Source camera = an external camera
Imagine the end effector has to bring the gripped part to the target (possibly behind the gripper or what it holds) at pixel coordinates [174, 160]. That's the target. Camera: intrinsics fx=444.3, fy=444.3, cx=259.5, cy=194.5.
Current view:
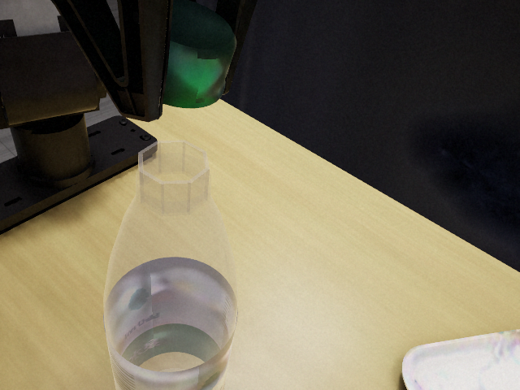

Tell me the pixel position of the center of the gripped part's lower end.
(175, 75)
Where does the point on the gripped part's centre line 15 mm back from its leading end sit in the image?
(185, 33)
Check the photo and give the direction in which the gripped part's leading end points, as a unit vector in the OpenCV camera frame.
[-0.33, 0.64, 0.69]
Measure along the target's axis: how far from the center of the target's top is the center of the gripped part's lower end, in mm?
26.5 mm
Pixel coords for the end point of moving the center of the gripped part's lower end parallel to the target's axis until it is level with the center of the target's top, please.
(174, 142)
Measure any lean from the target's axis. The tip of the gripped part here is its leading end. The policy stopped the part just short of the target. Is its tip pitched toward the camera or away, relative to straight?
Its tip is pitched away from the camera.
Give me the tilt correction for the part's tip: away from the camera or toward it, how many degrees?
Toward the camera, 5°
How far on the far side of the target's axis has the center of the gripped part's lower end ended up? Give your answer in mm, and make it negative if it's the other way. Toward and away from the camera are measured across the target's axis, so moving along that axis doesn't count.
10.1
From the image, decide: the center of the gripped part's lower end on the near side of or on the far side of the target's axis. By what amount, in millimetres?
far side, 10.1 mm
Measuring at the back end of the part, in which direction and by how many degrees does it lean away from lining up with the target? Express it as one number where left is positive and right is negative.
-11°
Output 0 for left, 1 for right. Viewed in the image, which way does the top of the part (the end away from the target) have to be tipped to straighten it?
0
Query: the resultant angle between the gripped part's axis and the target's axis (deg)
12 degrees
